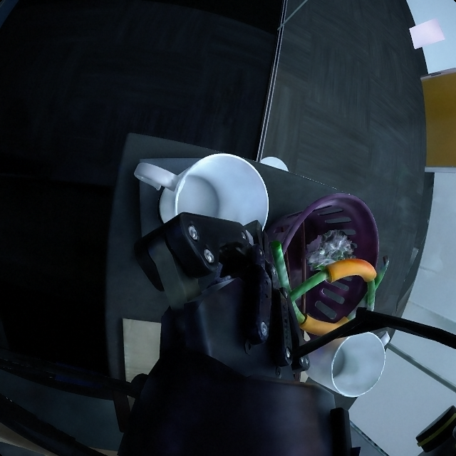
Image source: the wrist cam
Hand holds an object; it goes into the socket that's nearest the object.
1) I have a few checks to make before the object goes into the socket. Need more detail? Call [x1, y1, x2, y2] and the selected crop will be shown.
[120, 150, 240, 270]
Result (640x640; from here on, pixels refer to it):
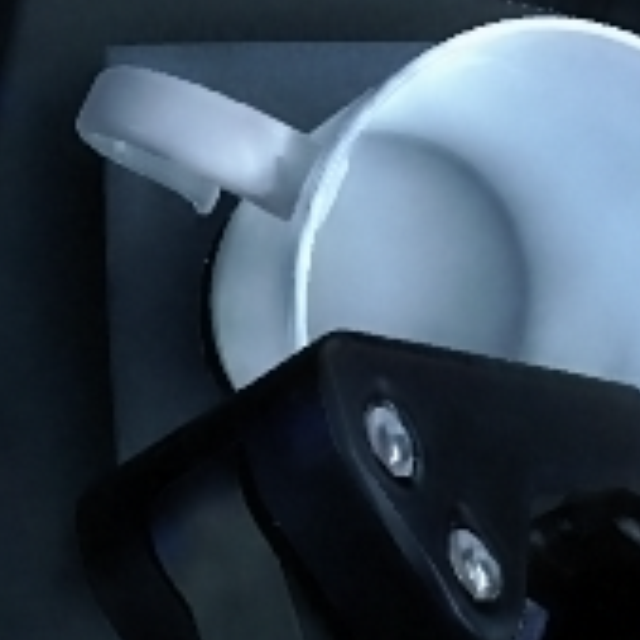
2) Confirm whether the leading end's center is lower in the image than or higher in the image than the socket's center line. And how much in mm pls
3.4 mm higher
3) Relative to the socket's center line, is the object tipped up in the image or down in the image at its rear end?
up
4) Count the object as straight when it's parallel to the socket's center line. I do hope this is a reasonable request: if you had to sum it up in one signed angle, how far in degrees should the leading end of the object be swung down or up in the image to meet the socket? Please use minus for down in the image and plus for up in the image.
+3°
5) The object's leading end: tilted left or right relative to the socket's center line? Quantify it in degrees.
12 deg left
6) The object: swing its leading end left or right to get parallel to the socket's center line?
right
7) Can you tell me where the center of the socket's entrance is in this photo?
(361, 311)
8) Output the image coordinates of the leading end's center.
(370, 297)
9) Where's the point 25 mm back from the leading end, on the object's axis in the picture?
(416, 298)
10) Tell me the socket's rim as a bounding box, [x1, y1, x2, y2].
[197, 143, 521, 475]
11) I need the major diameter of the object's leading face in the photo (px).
332
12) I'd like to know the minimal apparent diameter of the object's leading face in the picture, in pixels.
306
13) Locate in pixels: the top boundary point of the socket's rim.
(359, 142)
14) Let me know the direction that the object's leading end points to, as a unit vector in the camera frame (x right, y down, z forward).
[-0.48, -0.10, 0.87]
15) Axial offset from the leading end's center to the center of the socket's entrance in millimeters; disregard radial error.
Hard to tell when looking along the axis: about 0 to 23 mm. A look from the side would settle it.
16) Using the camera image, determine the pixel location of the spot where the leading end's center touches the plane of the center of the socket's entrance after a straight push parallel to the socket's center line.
(365, 293)
